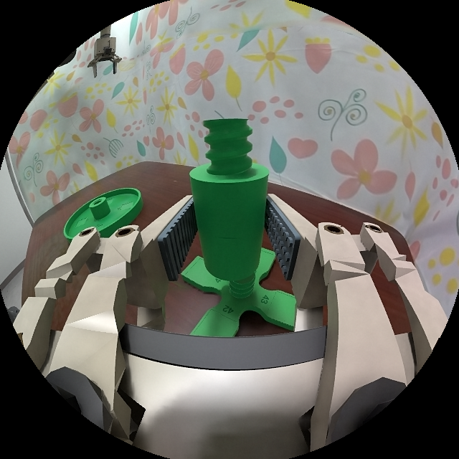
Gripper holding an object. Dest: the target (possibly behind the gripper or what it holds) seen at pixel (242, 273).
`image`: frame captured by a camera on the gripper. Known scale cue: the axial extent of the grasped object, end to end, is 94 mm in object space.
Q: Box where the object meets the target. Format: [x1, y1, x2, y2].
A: [90, 160, 290, 360]
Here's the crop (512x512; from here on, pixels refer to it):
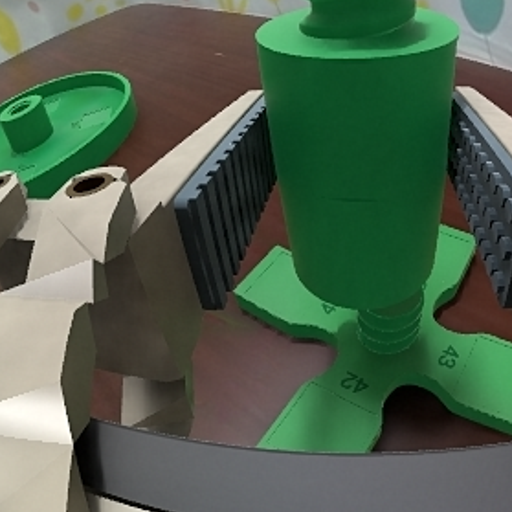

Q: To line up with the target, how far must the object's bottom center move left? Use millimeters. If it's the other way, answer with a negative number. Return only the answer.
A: -8.8

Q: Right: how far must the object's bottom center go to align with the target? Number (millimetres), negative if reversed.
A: 8.8

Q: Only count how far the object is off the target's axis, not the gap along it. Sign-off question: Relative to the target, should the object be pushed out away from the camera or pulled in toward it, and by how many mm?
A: Out away from the camera, 3.0 mm
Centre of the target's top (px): (390, 290)
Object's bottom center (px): (363, 252)
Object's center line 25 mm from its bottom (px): (361, 185)
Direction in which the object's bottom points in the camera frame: [0.03, 0.80, 0.60]
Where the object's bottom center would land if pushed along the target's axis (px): (363, 296)
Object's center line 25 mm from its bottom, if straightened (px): (363, 186)
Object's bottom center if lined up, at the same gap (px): (393, 245)
